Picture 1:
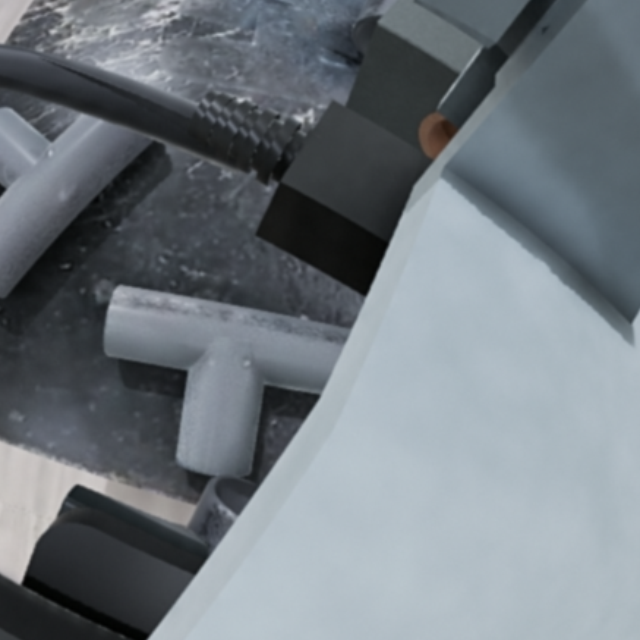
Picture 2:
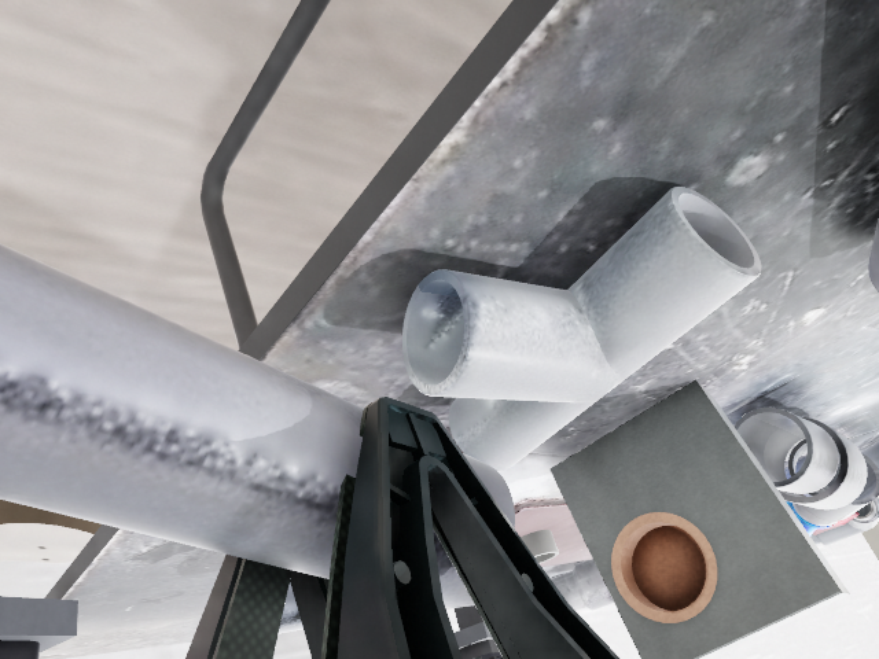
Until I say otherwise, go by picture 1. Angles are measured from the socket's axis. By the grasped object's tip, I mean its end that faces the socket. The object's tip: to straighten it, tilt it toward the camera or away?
Away, by 13.6°.
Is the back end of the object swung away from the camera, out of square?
Yes
